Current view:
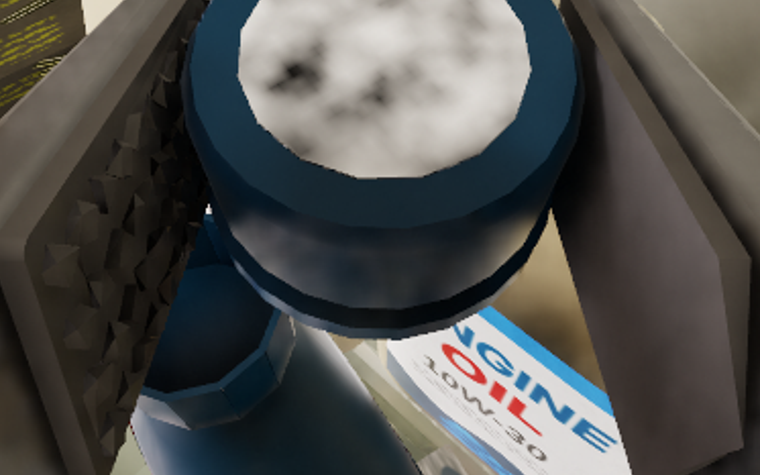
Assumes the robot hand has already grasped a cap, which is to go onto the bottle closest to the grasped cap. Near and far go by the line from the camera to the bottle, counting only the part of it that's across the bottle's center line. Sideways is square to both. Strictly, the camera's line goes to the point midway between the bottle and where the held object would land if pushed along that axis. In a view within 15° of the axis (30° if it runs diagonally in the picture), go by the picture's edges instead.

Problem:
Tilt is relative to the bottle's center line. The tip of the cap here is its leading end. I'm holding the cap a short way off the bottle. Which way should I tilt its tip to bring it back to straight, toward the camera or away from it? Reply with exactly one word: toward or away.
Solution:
toward

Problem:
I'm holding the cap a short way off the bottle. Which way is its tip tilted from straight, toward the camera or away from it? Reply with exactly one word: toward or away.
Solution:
away

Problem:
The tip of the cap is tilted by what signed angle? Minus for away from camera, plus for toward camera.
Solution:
-3.4°

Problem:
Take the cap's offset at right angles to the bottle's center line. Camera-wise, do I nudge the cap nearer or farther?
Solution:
farther

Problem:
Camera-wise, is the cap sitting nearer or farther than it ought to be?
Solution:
nearer

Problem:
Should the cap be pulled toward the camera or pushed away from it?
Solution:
pushed

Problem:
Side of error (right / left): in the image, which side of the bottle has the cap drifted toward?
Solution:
Right

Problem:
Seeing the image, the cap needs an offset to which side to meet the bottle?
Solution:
The left
